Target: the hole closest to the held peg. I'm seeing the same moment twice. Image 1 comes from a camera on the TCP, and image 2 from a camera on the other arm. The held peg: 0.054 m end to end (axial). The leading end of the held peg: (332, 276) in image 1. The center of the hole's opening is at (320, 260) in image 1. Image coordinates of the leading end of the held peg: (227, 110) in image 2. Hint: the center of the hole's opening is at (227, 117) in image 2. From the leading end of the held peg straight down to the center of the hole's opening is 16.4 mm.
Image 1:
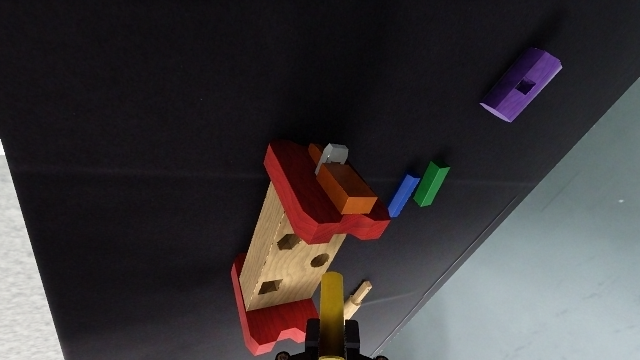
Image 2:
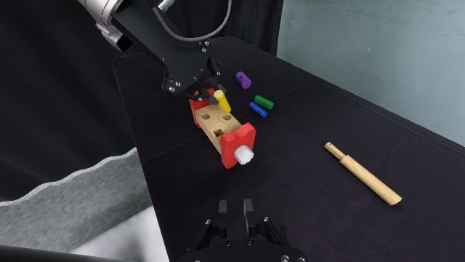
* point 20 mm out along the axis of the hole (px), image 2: (227, 109)
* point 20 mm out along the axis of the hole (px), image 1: (331, 283)
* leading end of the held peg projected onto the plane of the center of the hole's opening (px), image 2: (227, 116)
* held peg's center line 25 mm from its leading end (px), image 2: (223, 103)
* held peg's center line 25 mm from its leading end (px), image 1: (331, 311)
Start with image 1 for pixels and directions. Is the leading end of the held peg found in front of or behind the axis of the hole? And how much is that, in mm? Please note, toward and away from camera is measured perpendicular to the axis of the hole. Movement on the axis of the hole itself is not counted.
1 mm in front
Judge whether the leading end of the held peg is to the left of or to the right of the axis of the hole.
right
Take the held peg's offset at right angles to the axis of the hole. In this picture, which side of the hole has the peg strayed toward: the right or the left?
It has strayed toward the right.
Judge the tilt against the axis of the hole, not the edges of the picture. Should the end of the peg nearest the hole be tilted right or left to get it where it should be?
left
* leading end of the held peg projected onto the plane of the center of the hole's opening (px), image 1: (323, 258)
